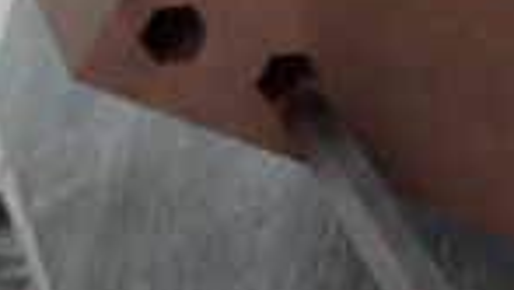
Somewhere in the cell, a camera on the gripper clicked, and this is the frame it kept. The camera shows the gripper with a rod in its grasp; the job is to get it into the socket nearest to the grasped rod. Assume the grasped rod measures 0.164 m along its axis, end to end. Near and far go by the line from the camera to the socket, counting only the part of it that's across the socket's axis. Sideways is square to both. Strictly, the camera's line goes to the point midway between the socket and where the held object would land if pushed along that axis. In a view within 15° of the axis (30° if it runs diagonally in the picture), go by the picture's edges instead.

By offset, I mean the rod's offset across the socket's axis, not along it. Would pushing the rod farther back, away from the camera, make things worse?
Yes

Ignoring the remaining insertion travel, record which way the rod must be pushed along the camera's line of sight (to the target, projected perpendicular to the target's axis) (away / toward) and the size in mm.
Toward, 2 mm

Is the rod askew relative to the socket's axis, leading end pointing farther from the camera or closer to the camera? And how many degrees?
Closer, 7°
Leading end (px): (305, 112)
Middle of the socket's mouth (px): (288, 81)
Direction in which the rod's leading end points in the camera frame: [-0.47, -0.46, 0.76]
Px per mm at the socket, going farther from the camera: 9.2
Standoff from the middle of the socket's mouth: 3 mm
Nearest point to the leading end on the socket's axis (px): (297, 92)
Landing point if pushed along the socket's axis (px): (297, 101)
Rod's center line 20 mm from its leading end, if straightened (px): (383, 214)
